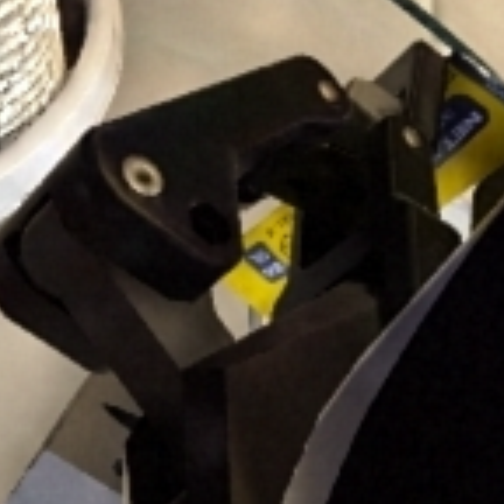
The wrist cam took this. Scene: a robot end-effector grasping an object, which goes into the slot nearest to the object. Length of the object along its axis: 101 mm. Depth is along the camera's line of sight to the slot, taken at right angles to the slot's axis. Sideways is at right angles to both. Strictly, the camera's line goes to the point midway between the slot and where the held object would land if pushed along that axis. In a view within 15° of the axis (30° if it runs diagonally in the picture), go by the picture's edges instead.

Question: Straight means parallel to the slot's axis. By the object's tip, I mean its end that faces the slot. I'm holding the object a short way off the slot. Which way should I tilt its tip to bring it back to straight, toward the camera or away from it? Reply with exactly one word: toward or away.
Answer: toward
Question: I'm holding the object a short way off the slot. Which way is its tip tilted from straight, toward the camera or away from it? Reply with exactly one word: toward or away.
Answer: away
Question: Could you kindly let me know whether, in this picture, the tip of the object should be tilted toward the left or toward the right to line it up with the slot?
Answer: The tip should be tilted toward the right.
